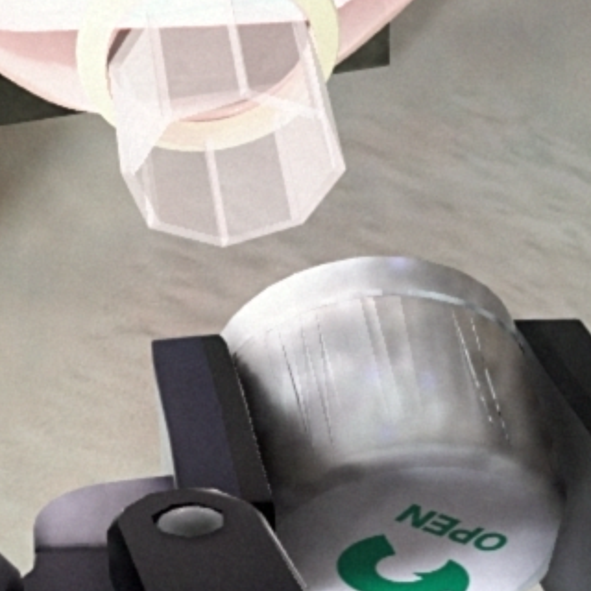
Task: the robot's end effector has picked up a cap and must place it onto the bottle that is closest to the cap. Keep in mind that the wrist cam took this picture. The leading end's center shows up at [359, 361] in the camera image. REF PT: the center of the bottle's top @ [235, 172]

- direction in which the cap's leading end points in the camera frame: [-0.07, -0.71, 0.70]
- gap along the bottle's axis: 0.0298 m
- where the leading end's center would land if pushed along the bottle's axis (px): [311, 150]

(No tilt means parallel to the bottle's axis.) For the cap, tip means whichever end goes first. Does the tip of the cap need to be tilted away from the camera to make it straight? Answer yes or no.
no

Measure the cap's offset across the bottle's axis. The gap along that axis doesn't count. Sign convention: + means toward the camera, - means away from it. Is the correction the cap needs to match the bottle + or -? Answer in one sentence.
The correction is -.

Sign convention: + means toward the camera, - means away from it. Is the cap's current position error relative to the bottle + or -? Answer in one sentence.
The error is +.

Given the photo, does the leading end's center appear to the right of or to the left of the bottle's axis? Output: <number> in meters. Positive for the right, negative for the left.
0.0088
